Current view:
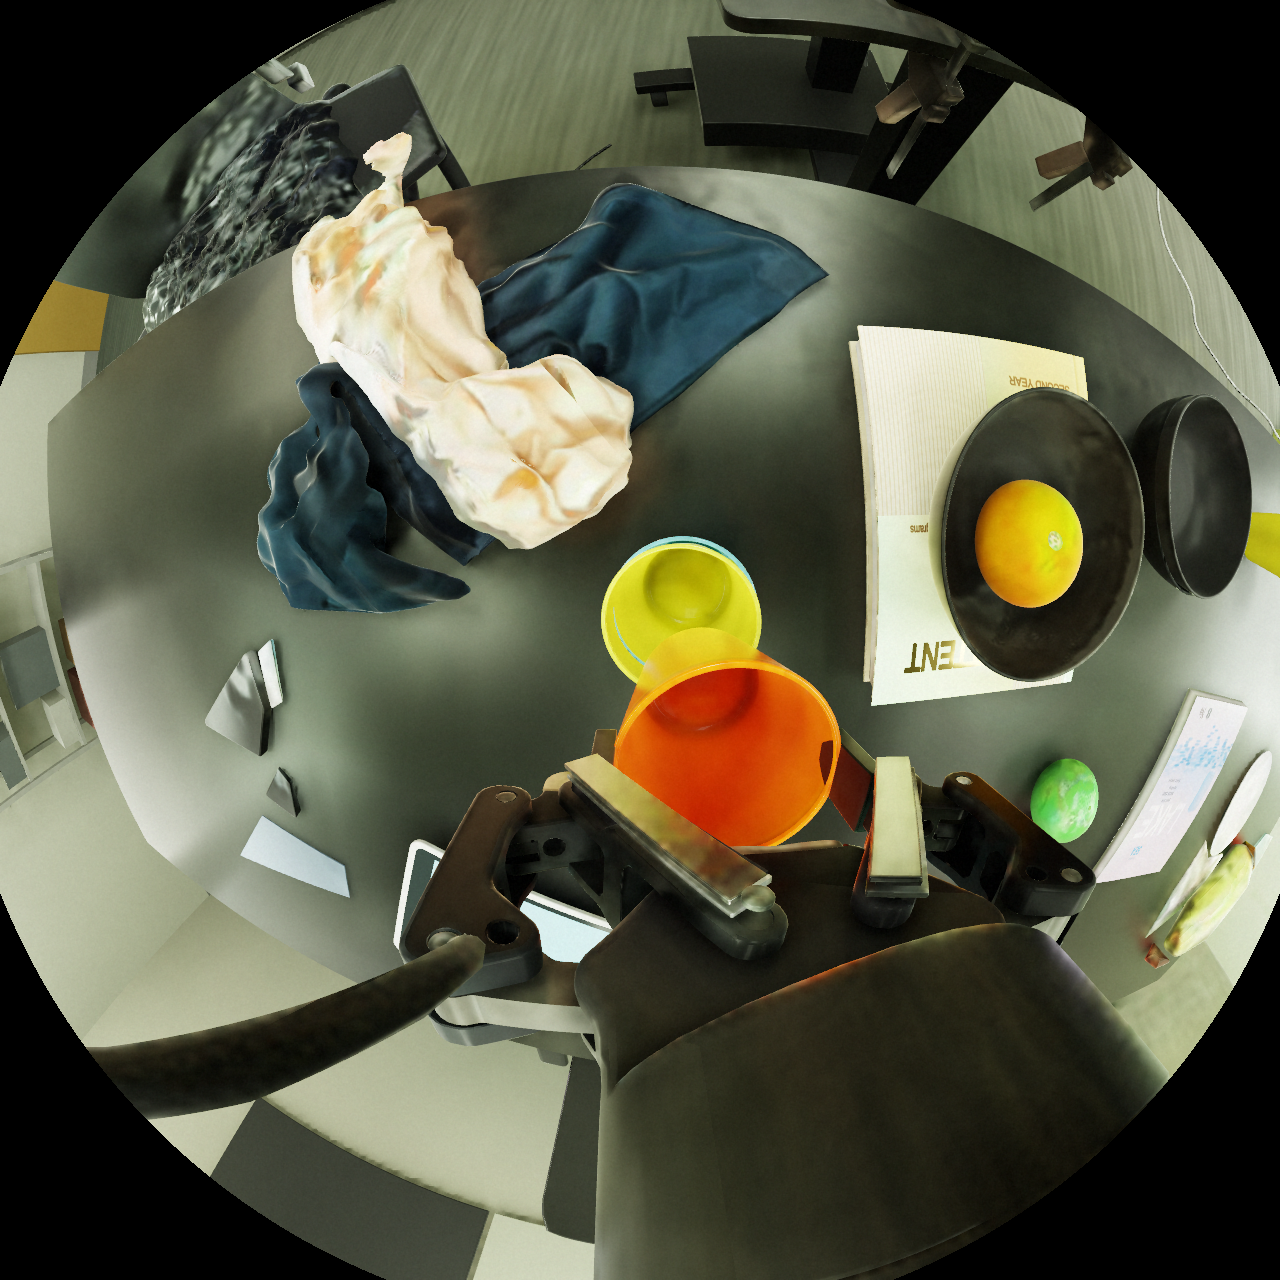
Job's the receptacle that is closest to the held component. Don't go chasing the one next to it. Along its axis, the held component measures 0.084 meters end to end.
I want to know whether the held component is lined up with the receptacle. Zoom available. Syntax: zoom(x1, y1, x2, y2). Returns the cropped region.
zoom(470, 400, 890, 820)
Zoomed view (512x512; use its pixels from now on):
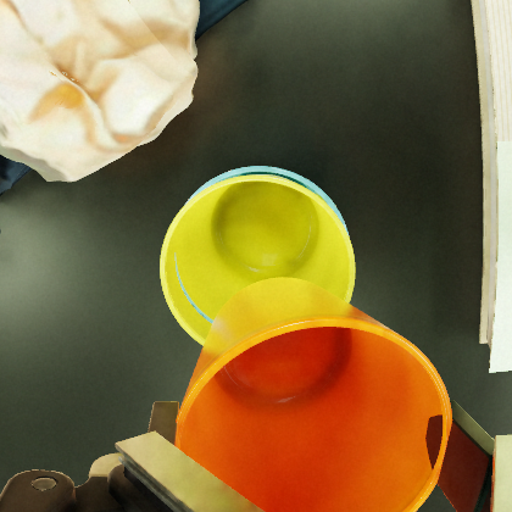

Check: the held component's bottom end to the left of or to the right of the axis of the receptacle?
Right

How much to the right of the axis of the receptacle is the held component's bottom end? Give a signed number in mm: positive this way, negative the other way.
11.6

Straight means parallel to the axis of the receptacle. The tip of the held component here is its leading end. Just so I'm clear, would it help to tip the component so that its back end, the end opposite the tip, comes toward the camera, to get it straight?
No

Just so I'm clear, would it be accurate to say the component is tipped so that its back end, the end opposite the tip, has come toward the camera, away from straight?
Yes

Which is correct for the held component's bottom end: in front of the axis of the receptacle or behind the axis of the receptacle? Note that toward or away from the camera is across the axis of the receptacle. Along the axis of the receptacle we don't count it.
Behind

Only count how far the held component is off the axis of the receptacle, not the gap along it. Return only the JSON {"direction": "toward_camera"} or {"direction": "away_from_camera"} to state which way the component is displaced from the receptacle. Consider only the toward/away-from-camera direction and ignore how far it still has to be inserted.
{"direction": "away_from_camera"}

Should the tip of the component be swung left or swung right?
It should be swung right.

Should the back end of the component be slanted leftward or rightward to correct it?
It should be slanted leftward.

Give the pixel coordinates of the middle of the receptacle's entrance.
(256, 273)

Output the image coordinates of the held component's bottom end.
(279, 343)

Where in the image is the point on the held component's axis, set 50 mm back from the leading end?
(298, 400)

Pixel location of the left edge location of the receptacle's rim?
(164, 265)

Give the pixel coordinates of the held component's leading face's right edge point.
(342, 346)

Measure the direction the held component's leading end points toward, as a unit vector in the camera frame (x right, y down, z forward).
[-0.01, -0.28, 0.96]

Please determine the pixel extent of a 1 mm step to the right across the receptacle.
2.5

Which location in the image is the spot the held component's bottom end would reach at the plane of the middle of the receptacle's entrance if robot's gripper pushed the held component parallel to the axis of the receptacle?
(279, 337)

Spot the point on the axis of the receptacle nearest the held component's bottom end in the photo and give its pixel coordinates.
(255, 278)
